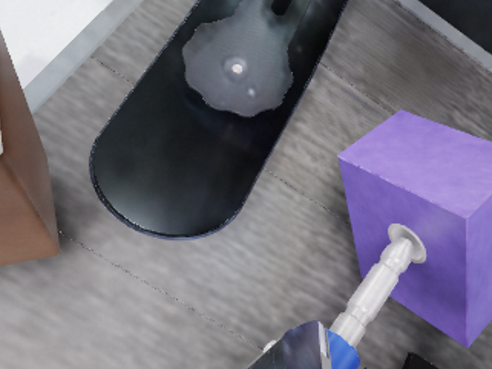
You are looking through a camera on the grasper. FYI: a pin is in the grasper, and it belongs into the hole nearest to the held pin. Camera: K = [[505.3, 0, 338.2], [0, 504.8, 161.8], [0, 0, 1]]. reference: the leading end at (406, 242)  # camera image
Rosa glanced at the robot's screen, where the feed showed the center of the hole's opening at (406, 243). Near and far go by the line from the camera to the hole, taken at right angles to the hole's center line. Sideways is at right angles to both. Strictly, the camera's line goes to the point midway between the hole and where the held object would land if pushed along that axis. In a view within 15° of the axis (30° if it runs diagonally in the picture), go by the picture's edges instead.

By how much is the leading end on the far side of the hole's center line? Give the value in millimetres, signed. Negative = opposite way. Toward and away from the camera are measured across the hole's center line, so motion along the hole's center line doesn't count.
-4
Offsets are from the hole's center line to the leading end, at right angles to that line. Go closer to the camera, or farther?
Farther.
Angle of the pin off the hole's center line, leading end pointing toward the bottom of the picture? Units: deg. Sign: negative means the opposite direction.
-11
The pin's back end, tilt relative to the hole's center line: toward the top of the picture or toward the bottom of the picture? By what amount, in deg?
11° down
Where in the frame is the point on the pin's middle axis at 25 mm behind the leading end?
(377, 286)
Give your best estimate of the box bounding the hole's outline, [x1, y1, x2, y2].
[391, 227, 422, 259]
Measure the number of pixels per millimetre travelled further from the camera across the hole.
1.1
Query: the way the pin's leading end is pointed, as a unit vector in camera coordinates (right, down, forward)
[0.55, -0.63, 0.54]
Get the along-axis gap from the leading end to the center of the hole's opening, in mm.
2
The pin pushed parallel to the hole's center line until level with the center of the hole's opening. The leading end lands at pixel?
(409, 239)
